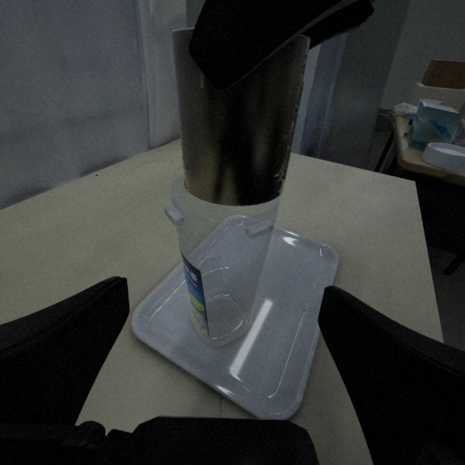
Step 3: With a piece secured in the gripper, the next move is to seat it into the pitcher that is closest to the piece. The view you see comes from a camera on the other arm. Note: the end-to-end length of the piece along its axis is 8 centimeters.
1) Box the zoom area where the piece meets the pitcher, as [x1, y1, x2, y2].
[90, 20, 330, 260]
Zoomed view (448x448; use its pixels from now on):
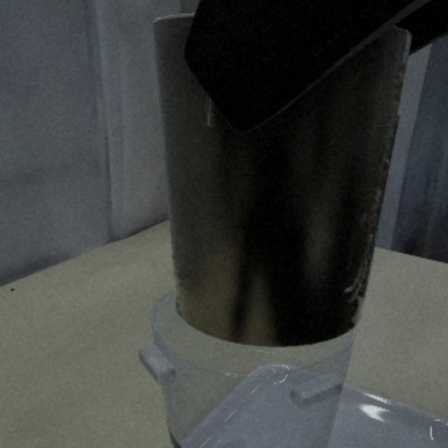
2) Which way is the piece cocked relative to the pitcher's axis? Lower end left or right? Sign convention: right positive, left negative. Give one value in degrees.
1
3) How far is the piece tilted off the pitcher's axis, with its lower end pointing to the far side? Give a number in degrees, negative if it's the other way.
-4
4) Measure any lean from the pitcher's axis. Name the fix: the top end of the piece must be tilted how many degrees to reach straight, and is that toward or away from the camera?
4 degrees toward the camera
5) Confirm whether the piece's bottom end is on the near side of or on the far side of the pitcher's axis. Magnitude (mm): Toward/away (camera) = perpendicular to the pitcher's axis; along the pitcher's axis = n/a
near side, 2.4 mm
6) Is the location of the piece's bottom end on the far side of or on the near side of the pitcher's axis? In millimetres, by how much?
near side, 2.4 mm
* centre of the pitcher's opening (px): (252, 315)
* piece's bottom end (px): (269, 303)
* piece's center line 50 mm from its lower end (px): (276, 155)
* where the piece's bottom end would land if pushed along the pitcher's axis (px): (268, 318)
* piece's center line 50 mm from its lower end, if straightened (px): (278, 156)
